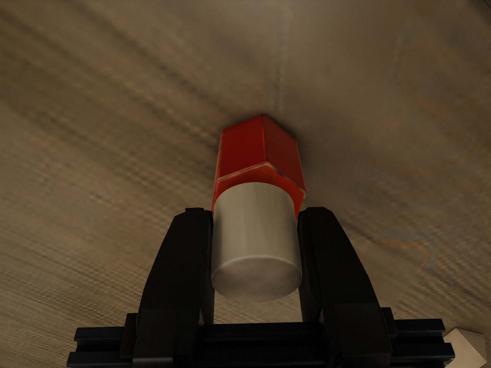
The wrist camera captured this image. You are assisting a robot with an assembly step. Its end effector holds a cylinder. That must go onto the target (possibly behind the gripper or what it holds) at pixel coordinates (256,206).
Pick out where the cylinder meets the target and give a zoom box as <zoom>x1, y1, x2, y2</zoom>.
<zoom>90, 0, 370, 280</zoom>
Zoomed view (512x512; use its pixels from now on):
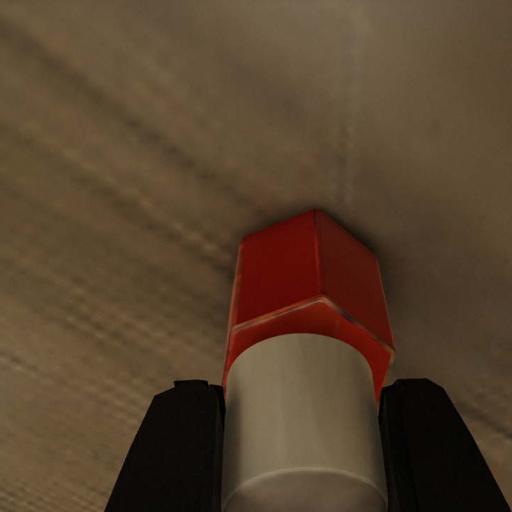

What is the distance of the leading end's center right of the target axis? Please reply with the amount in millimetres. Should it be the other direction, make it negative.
-1.2

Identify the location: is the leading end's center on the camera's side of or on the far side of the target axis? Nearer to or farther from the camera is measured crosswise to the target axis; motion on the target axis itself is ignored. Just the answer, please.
Camera's side

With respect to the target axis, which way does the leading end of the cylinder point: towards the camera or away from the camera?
Towards

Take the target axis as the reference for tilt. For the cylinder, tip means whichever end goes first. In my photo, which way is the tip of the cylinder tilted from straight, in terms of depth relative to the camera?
Toward the camera

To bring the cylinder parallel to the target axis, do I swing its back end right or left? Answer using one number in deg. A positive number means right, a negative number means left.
-1

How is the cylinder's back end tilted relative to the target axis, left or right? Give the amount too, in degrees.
1° right
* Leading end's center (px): (299, 381)
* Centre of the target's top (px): (305, 377)
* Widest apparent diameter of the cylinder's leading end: 145 px
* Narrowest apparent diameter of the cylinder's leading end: 92 px
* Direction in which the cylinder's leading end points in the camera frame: [-0.01, -0.73, 0.68]
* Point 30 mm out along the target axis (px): (308, 480)
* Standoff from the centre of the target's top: 11.9 mm
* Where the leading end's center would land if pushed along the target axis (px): (298, 345)
